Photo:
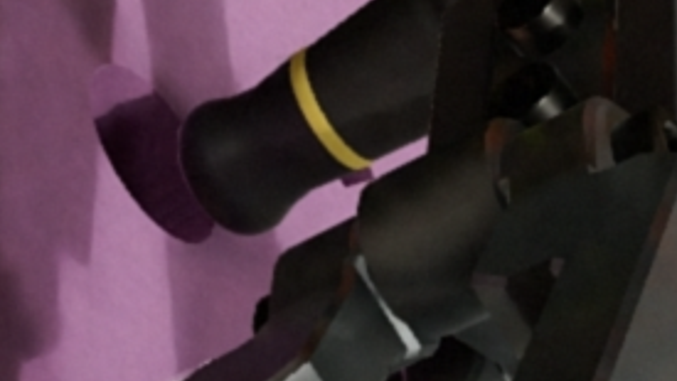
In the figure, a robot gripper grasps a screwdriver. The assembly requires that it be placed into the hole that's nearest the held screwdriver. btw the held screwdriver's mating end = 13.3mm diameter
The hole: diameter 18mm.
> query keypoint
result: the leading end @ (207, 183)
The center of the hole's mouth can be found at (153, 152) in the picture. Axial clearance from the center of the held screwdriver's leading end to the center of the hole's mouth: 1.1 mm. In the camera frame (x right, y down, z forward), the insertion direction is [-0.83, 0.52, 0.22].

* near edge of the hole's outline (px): (116, 173)
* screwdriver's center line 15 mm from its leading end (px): (342, 102)
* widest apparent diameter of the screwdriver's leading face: 134 px
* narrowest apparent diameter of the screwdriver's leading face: 54 px
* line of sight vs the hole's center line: 66.6 degrees
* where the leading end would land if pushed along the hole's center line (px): (197, 189)
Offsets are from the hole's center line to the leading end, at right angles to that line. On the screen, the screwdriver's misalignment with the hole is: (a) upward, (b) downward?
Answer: (b) downward
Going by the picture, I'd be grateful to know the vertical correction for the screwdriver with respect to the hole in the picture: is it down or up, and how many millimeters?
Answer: Up, 4.9 mm
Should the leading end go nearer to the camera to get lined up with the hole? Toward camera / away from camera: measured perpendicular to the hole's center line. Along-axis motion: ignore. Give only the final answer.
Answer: yes
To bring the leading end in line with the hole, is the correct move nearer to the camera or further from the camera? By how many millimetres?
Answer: 4.4 mm nearer
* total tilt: 0.9 degrees
